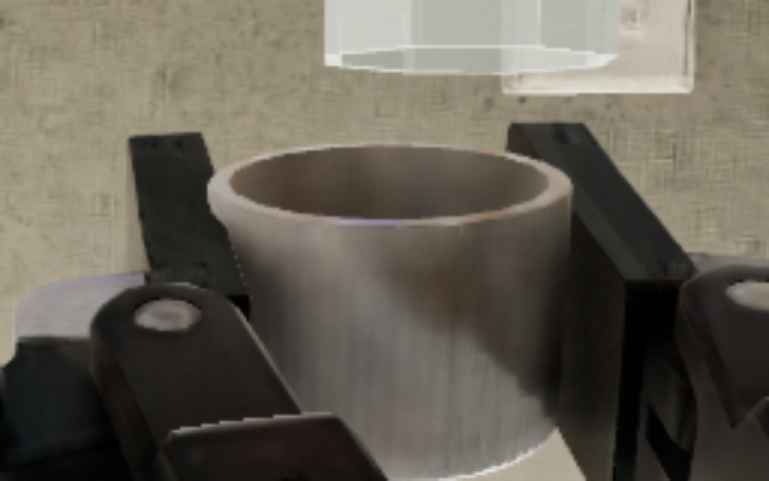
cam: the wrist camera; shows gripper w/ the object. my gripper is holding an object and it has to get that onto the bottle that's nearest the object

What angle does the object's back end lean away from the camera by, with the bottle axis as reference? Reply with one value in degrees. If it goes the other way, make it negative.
16
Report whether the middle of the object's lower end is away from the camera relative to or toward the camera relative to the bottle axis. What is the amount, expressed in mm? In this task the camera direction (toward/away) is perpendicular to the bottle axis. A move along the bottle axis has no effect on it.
Can't tell exactly from this view: somewhere between 7.0 mm toward and 4.0 mm away. I'd look again from closer, or from another side.
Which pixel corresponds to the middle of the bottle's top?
(464, 60)
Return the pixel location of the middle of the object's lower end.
(386, 176)
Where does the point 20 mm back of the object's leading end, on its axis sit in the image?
(383, 387)
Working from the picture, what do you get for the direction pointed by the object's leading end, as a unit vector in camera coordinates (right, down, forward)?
[-0.03, -0.97, -0.23]
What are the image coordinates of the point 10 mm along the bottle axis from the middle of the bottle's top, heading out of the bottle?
(462, 171)
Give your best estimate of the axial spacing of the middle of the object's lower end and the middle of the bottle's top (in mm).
10.6 mm
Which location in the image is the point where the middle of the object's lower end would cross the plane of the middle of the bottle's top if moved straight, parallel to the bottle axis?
(388, 58)
